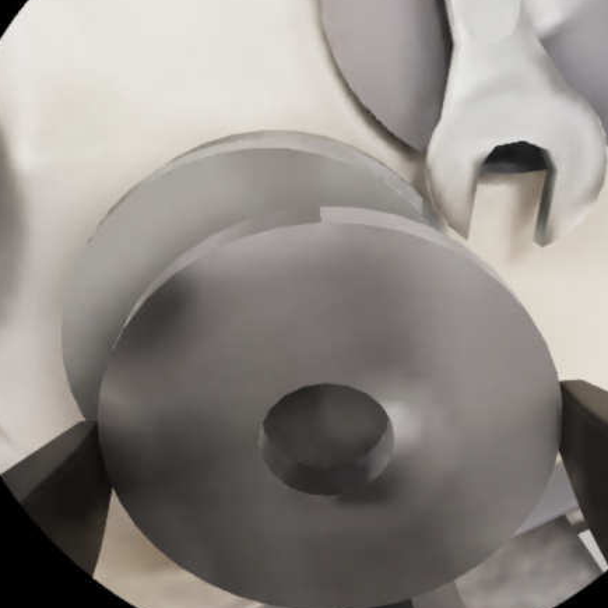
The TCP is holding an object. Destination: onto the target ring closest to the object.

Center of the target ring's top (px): (265, 348)
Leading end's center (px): (324, 415)
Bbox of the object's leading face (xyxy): [109, 207, 546, 578]
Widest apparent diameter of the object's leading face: 438 px
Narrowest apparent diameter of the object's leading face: 370 px
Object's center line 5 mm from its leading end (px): (326, 432)
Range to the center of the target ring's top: 13.6 cm
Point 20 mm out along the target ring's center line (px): (272, 403)
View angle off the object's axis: 34 degrees
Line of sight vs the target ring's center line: 26 degrees
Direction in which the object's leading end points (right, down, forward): [0.04, -0.41, 0.91]
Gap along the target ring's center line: 1.44 cm
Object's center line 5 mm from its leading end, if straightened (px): (328, 431)
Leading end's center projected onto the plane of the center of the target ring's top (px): (314, 375)
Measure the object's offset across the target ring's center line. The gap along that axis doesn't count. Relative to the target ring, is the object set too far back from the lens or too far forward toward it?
Too far back from the lens, 7.5 mm.
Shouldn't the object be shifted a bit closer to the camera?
Yes
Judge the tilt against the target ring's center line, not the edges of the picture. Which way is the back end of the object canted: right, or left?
It's canted left.
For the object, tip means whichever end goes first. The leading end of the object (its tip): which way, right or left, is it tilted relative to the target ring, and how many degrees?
Right, 6°
